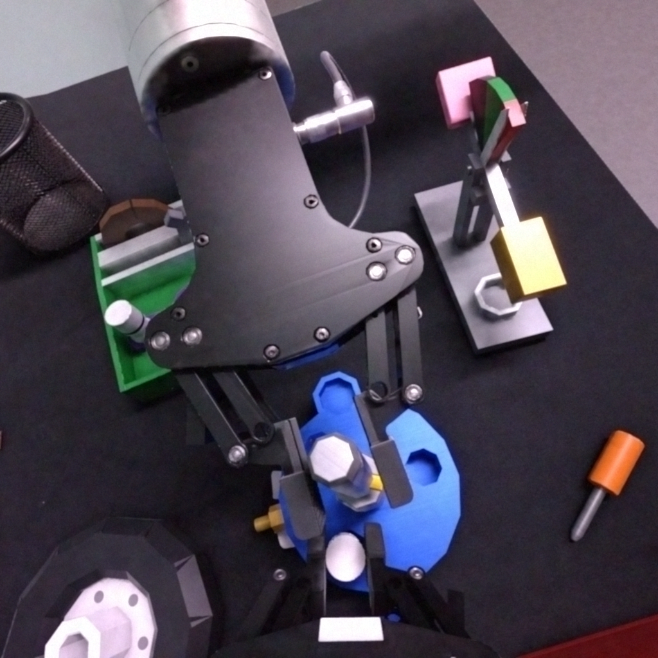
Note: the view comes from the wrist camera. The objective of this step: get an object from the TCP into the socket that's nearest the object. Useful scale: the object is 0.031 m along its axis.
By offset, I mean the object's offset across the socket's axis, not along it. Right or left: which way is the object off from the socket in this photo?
It's off to the left.

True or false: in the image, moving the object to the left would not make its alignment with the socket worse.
False

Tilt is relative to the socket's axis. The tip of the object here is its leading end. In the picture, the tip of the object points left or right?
left

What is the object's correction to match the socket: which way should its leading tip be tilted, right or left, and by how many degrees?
Right, 8 degrees

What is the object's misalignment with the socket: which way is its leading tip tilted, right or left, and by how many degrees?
Left, 8 degrees
